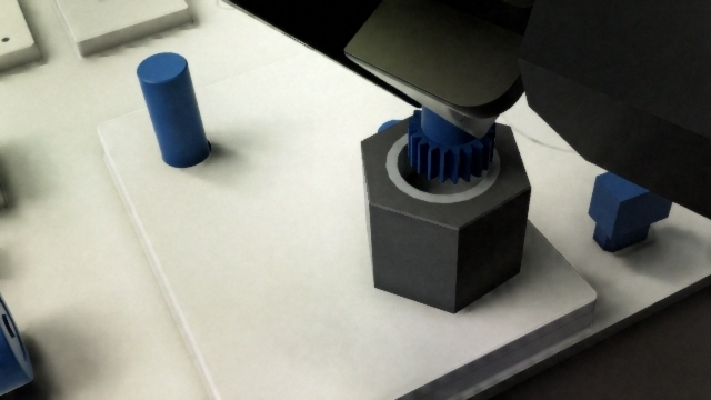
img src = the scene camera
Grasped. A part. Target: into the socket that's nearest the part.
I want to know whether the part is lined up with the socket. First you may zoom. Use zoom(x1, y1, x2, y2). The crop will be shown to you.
zoom(350, 40, 540, 230)
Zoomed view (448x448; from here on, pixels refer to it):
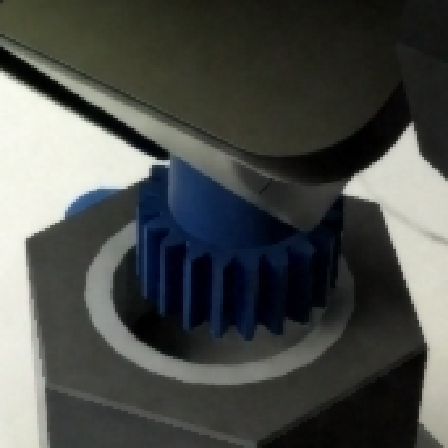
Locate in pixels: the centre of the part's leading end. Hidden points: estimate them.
(236,269)
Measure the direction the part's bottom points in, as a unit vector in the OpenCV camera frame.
[0.04, 0.69, 0.72]
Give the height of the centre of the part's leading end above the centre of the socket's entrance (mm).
1.6 mm
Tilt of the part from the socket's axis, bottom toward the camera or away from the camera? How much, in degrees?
0 degrees
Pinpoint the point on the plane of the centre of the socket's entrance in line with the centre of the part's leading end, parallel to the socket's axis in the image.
(236,280)
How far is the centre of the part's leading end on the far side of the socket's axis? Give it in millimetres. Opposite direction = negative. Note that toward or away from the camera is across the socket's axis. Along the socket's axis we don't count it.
1.4
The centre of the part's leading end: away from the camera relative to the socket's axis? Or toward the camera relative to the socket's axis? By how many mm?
away, 1.4 mm
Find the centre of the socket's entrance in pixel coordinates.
(219,288)
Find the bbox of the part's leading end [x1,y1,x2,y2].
[138, 204, 337, 339]
